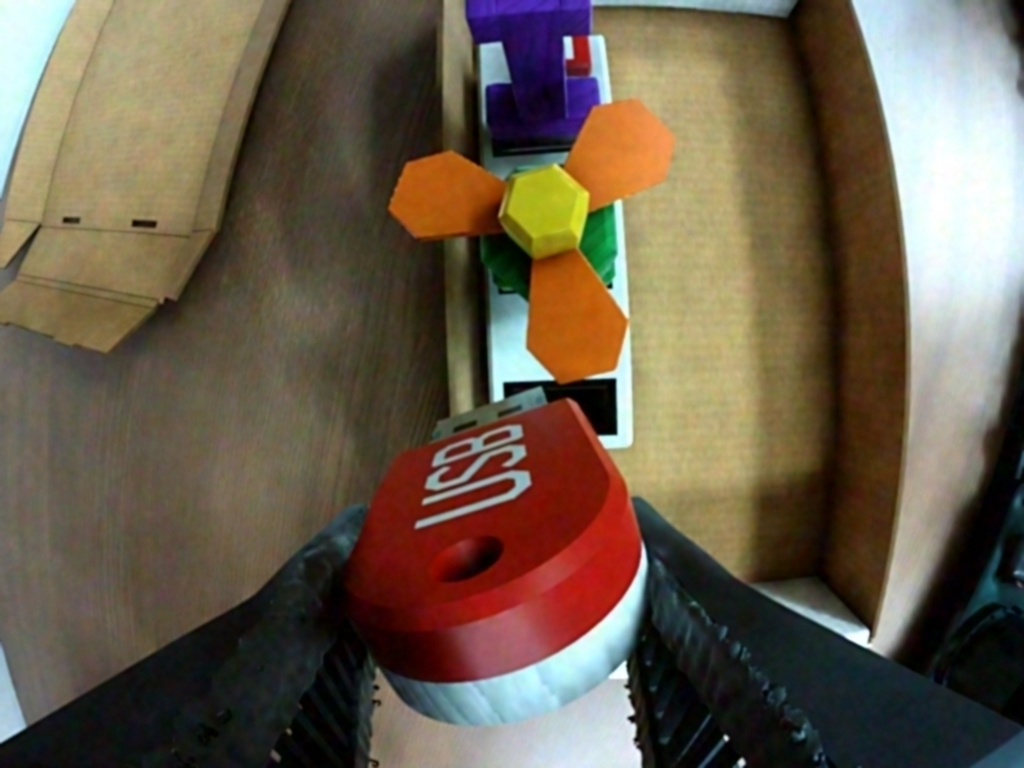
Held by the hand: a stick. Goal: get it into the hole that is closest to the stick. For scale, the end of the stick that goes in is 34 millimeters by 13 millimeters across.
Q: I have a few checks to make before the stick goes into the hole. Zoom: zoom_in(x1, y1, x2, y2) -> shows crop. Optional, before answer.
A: zoom_in(210, 200, 720, 710)
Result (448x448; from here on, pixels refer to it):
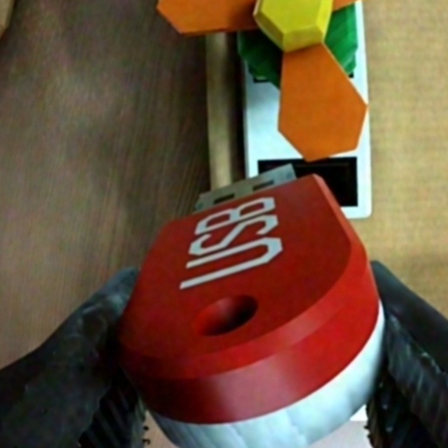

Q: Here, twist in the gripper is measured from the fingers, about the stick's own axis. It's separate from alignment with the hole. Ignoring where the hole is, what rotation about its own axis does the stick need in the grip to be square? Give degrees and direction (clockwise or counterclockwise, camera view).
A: 18° clockwise

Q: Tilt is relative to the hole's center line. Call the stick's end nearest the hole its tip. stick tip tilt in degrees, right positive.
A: -8

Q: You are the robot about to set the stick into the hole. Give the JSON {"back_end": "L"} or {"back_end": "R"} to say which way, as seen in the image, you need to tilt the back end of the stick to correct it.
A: {"back_end": "L"}

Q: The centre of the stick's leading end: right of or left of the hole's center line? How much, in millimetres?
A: 19 mm left

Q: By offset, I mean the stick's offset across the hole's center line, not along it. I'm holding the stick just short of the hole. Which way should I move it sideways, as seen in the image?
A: Right.

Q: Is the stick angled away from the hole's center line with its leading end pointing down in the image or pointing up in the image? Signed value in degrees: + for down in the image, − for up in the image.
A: -7

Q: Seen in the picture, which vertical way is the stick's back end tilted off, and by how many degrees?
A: Down, 7°

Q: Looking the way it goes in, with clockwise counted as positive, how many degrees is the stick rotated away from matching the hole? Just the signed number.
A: -16
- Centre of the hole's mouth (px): [308, 183]
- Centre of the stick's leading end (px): [250, 194]
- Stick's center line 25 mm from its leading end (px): [250, 218]
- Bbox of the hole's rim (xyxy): [261, 160, 353, 205]
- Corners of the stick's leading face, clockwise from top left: [200, 194], [289, 163], [301, 195], [212, 225]

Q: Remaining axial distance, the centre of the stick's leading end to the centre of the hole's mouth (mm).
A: Hard to tell from nearly end-on: roughly 19 to 40 mm. A look from the side would help.
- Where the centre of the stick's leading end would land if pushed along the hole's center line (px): [263, 182]
